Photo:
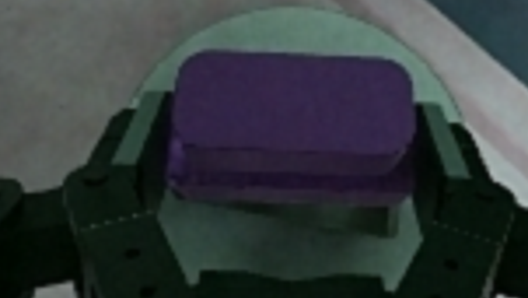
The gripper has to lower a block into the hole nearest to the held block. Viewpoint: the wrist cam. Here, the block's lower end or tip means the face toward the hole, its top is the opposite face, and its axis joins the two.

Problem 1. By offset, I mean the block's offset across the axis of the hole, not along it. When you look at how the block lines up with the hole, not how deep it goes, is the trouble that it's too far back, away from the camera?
Yes
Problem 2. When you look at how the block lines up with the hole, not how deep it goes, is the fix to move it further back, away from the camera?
No
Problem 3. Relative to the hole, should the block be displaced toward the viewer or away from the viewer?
Toward the viewer
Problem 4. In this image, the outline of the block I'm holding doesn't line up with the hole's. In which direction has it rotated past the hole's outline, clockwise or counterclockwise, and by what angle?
Counterclockwise, 8°.
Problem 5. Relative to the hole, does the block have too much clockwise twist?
No.
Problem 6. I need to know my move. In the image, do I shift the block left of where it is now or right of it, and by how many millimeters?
Right of it, 2.0 mm
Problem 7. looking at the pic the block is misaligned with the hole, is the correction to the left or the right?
to the right
